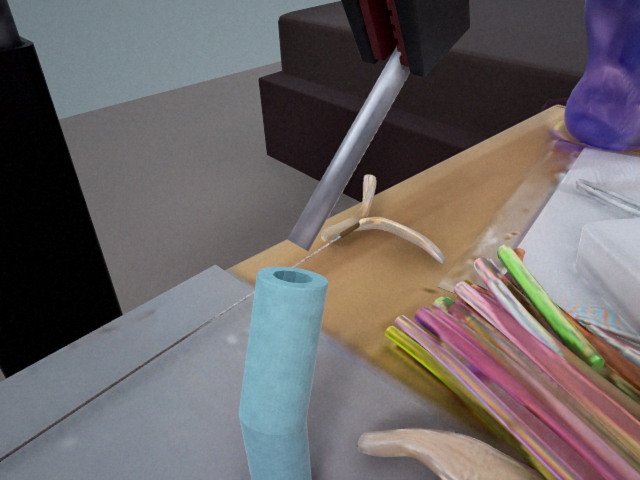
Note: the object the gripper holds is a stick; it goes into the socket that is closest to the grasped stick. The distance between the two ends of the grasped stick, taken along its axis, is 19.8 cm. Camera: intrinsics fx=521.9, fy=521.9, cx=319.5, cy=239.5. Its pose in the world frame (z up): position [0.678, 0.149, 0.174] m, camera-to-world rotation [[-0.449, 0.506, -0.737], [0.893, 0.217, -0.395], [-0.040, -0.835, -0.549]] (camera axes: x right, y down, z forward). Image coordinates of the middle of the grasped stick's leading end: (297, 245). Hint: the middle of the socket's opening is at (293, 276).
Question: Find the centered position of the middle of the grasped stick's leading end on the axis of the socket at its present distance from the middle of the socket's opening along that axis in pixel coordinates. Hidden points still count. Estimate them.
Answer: (297, 245)
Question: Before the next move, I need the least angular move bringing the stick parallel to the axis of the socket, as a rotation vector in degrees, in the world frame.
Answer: [13, 19, 6]
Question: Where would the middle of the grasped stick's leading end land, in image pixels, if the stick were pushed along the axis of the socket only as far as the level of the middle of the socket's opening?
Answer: (293, 276)
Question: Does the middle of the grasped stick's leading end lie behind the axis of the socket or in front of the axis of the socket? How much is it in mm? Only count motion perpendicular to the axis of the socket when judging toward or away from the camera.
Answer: 0.3 mm in front
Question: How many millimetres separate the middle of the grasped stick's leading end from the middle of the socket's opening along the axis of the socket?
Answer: 9.1 mm
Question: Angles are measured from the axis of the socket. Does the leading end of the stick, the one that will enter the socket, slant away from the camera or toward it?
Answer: toward
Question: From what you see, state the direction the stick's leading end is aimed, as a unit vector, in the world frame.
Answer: [0.67, -0.25, -0.70]
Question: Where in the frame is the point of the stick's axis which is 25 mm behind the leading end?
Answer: (341, 167)
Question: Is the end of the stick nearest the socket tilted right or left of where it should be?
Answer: left
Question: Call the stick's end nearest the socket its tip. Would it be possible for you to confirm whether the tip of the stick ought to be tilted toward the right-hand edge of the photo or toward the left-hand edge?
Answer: It ought to be tilted toward the right-hand edge.
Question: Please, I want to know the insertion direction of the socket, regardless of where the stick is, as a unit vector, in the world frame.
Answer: [0.41, 0.00, -0.91]
